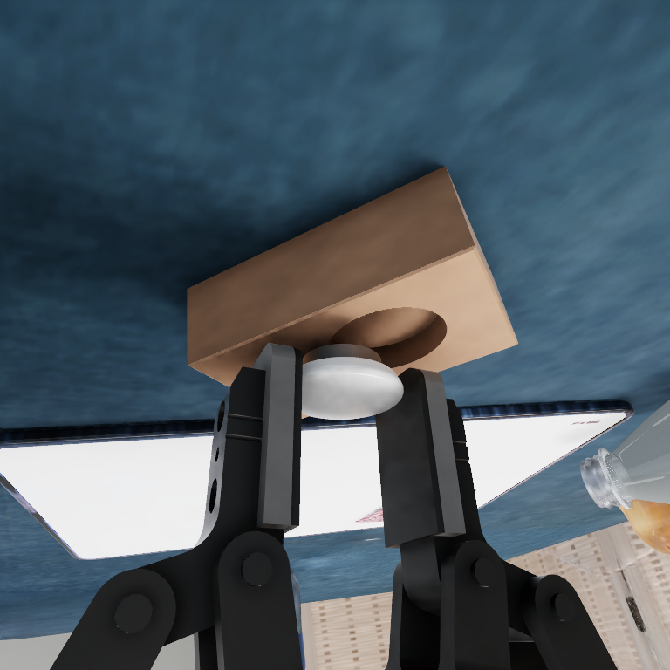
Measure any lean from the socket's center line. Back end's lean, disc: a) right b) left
b

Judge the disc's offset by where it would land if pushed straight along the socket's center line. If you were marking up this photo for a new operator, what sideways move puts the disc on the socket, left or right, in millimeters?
Right, 12.0 mm

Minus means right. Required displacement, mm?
-12.0 mm

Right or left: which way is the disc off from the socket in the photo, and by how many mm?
Left, 12.0 mm
